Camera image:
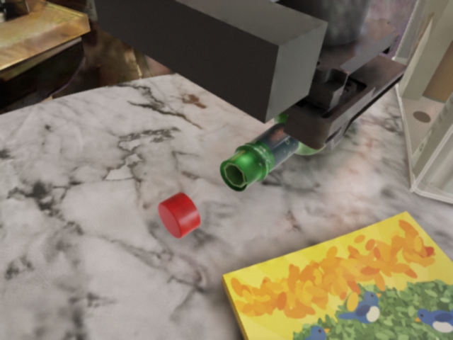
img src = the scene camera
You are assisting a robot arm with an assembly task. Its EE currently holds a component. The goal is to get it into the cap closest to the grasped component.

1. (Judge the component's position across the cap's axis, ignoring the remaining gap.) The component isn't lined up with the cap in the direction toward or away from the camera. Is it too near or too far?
Too near
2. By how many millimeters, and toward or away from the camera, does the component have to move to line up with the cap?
5.0 mm away from the camera.
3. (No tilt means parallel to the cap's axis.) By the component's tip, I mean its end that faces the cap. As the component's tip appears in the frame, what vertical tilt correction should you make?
Tip tilted up
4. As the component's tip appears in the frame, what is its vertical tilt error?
Tip tilted down
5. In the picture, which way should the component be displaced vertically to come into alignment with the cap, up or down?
Down
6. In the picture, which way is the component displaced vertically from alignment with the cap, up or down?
Up
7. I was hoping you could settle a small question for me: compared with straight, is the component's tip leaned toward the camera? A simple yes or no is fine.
Yes
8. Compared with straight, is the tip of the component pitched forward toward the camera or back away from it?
The tip is pitched forward toward the camera.
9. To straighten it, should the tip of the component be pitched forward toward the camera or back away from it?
The tip should be pitched back away from the camera.
